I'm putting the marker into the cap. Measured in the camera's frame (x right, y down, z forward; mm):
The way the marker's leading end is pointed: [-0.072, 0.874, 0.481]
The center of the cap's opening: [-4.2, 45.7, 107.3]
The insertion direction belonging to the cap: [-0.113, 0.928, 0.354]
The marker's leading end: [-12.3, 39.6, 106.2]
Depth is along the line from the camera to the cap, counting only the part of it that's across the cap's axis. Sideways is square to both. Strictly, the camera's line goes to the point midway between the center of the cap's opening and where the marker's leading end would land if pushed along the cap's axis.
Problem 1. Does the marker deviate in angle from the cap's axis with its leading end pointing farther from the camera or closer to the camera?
Farther
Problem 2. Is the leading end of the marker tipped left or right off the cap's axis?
Right
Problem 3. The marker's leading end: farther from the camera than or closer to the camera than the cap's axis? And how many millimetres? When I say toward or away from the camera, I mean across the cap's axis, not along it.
Farther, 1 mm
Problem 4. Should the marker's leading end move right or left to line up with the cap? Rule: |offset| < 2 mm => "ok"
Right
